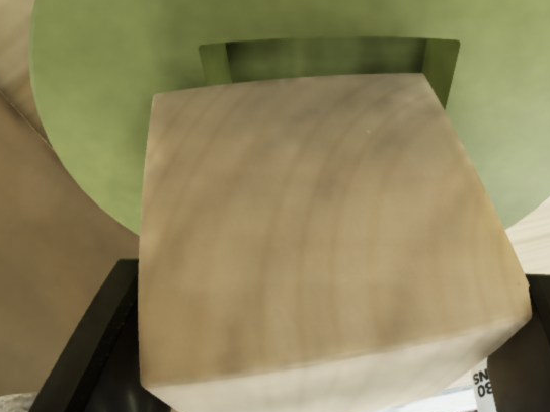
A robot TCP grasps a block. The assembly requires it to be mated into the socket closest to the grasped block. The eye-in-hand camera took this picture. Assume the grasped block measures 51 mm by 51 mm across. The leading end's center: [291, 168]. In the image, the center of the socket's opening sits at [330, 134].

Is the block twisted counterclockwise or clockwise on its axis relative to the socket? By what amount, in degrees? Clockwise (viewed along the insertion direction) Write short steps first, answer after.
Across its leading end, its midline runs from [177, 182] to [399, 158]
Matched to the socket, that would run from [179, 188] to [400, 153]
So it's rolled about 4° clockwise
=> Clockwise, 4°
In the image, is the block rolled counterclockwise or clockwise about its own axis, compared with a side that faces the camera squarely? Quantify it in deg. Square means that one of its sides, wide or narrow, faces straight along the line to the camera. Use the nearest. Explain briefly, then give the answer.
Across its leading end, its midline runs from [177, 182] to [399, 158]
Square to the camera, that would run from [181, 192] to [401, 148]
So it's rolled about 8° clockwise
=> Clockwise, 8°
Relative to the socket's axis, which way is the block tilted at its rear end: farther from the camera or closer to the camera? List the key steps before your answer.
If it were straight, the block would be seen about 47° from end-on
It's seen about 49° from end-on
Its rear end leans 49 - 47 = 2° farther from the camera, so its leading end points closer to the camera
=> Farther
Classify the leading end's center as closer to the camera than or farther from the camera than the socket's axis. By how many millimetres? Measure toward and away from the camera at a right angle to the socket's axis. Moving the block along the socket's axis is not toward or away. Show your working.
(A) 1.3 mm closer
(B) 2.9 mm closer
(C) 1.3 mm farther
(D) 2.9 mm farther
Leading end at [291, 168], socket at [330, 134]
Gap along the axis ≈ 8.0 mm
Pushed straight in, it lands at [291, 144]
Its miss has a component of 9.0 px farther from the camera
Scale that way ≈ 3.13 px/mm
Offset = 9.0 / 3.13 = 2.9 mm
=> D
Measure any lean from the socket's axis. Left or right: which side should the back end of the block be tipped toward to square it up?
Left
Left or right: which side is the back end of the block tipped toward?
Right
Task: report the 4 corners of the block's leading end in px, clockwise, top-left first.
[152, 92], [424, 71], [380, 220], [197, 243]
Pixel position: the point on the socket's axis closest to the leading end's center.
[331, 158]
